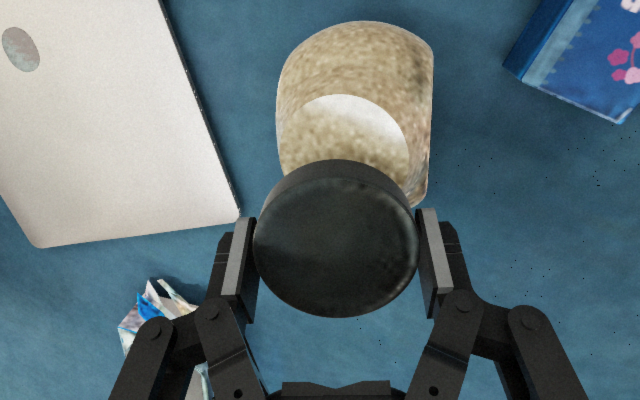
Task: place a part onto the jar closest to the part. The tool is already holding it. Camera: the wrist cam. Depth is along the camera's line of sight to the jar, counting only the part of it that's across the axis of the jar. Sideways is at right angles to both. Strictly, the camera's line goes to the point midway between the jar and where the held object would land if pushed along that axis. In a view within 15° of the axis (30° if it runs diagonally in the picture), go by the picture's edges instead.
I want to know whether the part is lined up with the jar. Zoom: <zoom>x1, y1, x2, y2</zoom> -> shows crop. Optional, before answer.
<zoom>160, 40, 520, 400</zoom>
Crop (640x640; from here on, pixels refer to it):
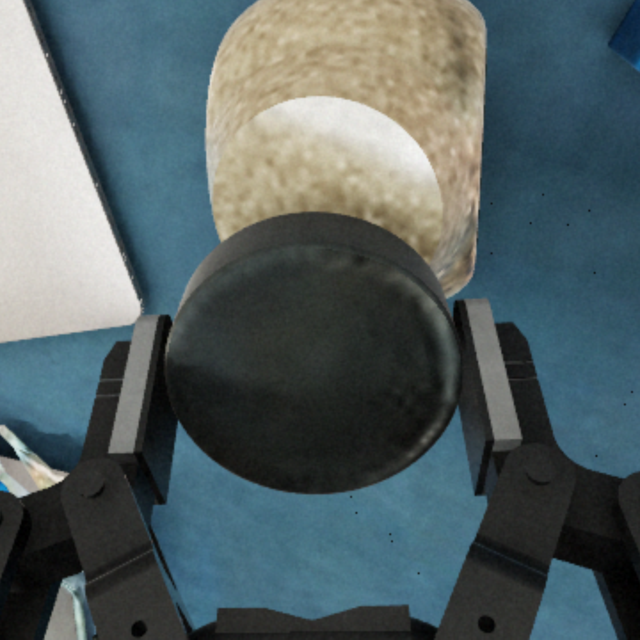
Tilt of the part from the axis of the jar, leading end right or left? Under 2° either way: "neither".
left
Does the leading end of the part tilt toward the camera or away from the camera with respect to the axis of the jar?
away
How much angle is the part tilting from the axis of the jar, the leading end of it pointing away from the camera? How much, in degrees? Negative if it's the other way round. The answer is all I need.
4
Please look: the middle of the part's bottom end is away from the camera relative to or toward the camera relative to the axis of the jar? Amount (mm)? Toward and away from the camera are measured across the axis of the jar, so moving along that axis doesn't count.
away, 27.3 mm
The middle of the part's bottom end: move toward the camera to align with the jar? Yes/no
yes
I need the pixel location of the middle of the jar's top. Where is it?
[323, 214]
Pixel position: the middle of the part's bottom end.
[313, 338]
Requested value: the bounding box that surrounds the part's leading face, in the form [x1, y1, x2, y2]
[178, 211, 450, 445]
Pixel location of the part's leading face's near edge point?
[367, 220]
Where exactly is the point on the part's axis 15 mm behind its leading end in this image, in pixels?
[312, 373]
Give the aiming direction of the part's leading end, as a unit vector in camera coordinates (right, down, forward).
[0.05, -0.45, 0.89]
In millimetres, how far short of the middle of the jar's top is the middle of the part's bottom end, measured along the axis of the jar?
7.5 mm
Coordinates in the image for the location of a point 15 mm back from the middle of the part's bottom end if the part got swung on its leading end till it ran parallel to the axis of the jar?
[299, 372]
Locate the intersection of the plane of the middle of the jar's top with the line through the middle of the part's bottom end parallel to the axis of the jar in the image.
[319, 323]
